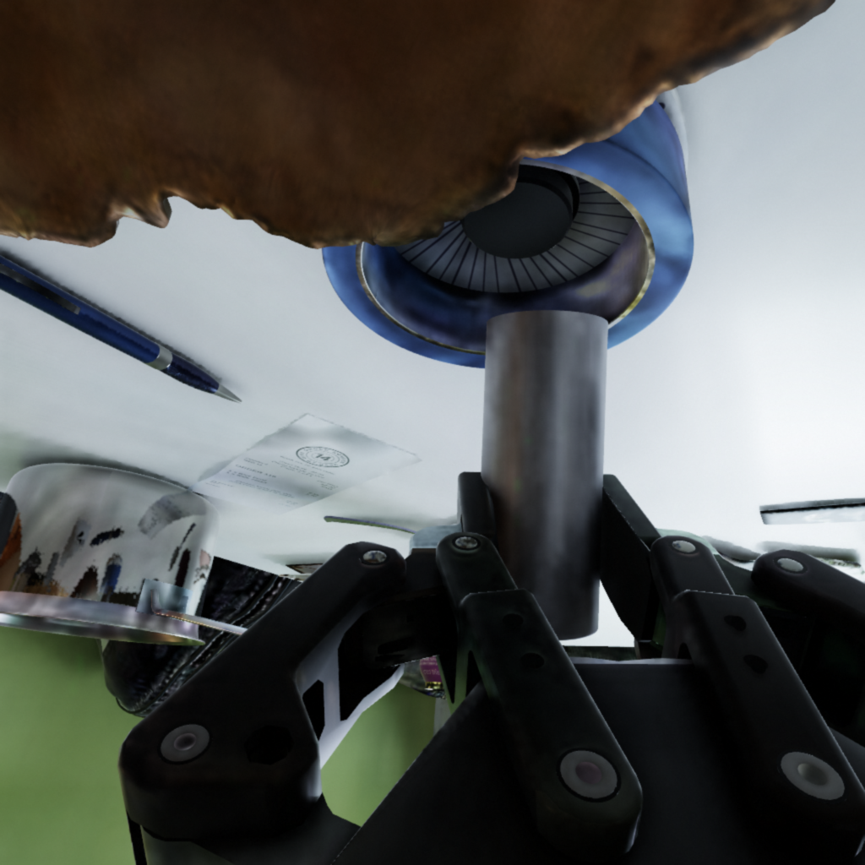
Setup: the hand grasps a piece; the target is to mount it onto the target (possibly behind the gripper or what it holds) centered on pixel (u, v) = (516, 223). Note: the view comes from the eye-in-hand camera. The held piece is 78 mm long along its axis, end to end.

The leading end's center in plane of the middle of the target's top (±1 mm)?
No
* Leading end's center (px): (546, 324)
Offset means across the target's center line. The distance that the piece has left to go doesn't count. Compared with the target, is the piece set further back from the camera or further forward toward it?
Further back
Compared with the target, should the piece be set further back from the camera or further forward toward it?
Further forward
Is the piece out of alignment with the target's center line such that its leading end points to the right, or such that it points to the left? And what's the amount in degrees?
Right, 1°
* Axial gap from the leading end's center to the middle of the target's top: 25 mm
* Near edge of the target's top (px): (515, 179)
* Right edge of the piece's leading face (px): (607, 324)
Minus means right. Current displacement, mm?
-8 mm
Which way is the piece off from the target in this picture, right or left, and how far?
Right, 8 mm
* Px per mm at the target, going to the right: 3.8
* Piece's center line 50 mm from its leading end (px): (539, 514)
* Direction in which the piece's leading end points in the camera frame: [0.04, -1.00, 0.03]
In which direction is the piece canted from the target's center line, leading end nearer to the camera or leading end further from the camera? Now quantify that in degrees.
Nearer, 23°
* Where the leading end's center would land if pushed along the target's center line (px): (546, 250)
